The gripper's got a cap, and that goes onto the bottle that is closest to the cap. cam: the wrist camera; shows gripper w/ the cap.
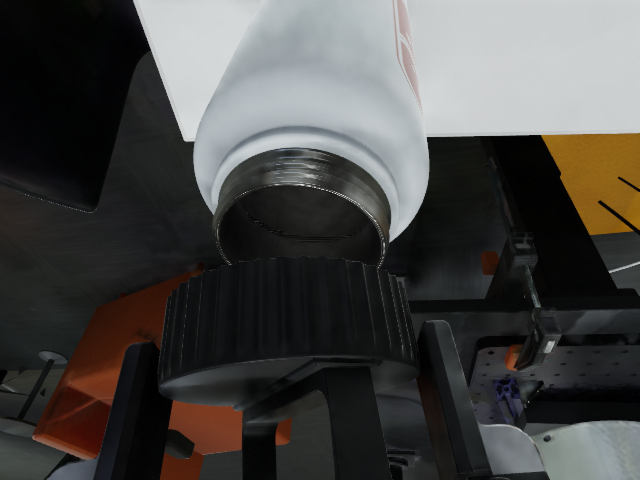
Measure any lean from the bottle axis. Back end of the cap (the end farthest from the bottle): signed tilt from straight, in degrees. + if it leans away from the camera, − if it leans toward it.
13°
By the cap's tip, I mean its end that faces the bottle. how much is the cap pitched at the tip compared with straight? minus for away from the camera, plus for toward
+13°
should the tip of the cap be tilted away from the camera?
yes
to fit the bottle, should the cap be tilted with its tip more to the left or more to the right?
right
